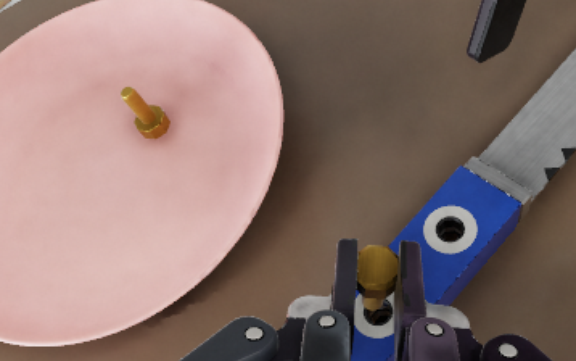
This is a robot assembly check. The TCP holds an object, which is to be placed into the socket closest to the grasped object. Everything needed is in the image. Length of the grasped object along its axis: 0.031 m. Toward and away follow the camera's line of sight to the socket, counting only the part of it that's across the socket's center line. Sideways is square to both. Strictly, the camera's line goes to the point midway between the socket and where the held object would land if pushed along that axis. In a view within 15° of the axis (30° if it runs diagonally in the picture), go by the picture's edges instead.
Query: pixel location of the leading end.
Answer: [372, 302]
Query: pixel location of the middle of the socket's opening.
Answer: [377, 311]
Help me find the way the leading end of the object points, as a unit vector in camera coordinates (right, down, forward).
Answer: [0.02, 0.47, 0.88]
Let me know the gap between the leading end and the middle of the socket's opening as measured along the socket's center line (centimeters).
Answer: 1.24
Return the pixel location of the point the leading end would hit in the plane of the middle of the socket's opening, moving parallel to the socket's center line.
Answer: [377, 311]
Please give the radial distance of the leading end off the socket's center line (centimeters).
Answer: 0.04
